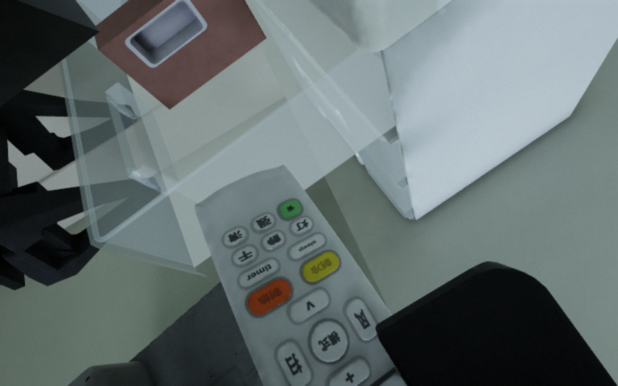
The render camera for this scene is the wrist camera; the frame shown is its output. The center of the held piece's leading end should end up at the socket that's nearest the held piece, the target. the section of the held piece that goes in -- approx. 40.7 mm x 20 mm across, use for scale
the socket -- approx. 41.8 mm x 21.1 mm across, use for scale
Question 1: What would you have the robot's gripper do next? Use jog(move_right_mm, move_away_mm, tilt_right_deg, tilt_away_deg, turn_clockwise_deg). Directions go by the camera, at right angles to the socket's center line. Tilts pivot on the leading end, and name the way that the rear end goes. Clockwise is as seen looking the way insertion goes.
jog(0.8, 5.2, -3, -14, -24)

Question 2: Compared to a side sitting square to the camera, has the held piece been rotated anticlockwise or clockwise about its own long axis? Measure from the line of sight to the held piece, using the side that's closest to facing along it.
clockwise
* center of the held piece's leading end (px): (239, 187)
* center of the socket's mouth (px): (167, 34)
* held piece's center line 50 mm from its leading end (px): (301, 299)
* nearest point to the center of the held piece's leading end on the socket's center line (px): (244, 193)
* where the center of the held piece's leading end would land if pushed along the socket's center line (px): (162, 26)
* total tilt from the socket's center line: 13.9 degrees
